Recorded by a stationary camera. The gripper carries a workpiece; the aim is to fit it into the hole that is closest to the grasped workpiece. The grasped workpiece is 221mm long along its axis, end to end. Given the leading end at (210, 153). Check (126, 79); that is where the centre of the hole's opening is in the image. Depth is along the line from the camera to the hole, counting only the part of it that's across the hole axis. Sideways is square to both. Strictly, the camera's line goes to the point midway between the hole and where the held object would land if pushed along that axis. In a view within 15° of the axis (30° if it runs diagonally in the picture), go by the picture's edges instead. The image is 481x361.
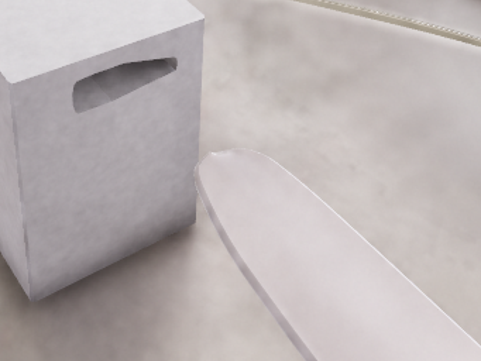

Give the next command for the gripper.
It's lined up and straight, so push it straight in.
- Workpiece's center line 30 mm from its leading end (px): (348, 290)
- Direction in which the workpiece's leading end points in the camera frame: [-0.61, -0.43, 0.67]
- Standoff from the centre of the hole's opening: 24.4 mm
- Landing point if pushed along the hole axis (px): (128, 67)
